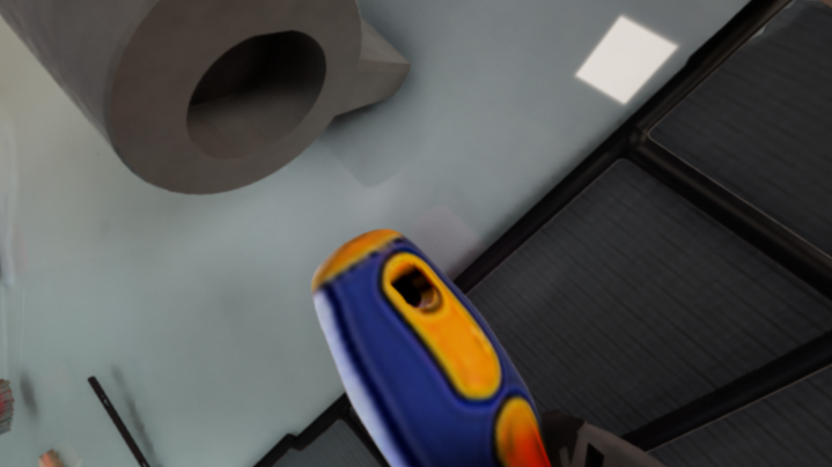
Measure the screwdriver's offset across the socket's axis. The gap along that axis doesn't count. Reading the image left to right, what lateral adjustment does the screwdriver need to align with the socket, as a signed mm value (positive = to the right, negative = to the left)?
+8 mm
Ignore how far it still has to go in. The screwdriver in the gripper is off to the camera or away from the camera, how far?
Away from the camera, 13 mm.
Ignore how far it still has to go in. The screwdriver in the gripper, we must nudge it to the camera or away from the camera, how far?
To the camera, 13 mm.
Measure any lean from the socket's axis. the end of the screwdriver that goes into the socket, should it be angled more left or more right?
left
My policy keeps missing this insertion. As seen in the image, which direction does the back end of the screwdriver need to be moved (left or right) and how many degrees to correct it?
Right, 11 degrees
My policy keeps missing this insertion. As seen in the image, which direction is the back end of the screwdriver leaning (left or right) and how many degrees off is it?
Left, 11 degrees
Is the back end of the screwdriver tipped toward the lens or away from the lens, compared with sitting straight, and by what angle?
Away from the lens, 3°
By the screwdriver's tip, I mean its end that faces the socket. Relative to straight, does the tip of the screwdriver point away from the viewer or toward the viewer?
toward
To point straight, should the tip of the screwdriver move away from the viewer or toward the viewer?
away
